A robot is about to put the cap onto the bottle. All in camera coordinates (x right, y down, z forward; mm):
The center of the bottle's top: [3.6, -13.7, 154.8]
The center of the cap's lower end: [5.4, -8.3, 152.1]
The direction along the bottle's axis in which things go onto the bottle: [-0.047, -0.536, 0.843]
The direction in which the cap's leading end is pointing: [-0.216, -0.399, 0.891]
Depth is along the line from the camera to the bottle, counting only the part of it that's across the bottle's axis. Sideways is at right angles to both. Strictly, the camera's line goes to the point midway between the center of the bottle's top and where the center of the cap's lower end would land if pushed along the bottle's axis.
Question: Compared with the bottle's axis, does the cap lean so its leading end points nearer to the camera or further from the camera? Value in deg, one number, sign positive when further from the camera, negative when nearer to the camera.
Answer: 6.8
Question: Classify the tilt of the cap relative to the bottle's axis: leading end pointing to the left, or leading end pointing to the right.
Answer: Left
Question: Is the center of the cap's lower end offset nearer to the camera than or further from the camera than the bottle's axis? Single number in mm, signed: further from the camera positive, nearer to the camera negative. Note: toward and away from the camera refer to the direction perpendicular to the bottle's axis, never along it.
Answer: 3.4
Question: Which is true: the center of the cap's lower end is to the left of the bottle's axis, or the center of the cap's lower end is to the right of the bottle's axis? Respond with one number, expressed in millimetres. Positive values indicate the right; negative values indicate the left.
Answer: 1.1
